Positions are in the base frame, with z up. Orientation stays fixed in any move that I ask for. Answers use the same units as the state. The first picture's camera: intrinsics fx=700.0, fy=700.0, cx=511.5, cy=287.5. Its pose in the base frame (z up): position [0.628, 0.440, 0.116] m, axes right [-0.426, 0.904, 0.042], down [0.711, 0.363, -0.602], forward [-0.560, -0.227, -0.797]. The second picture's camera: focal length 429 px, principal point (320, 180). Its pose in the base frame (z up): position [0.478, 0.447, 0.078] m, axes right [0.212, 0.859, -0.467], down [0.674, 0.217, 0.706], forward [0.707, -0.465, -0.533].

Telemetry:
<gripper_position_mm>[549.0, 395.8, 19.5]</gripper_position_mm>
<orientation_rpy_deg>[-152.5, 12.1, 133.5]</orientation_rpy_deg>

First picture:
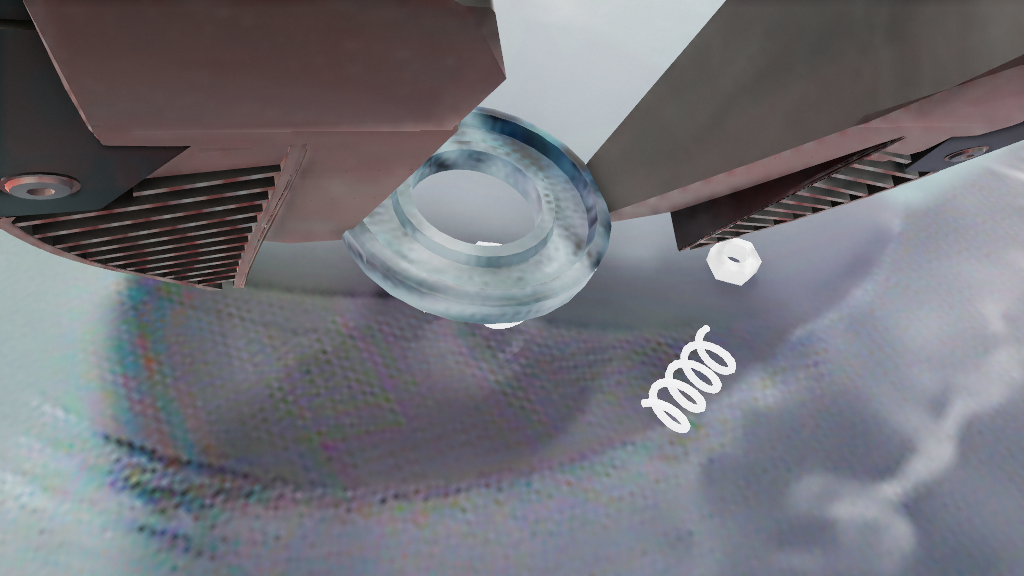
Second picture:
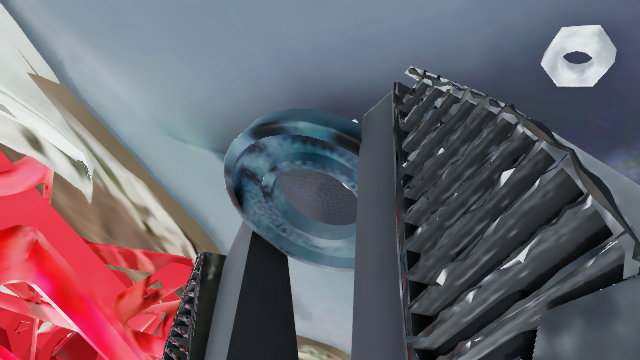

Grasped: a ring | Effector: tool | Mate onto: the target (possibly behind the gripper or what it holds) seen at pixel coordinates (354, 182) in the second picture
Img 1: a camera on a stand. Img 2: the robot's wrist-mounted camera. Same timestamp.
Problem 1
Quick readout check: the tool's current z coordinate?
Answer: 19.5
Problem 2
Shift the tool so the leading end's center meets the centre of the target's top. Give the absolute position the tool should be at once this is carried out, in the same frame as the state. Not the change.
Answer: [551.7, 400.3, 12.3]
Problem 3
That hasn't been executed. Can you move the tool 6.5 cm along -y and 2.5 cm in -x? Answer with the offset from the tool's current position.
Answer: [-25.0, -65.0, 0.0]
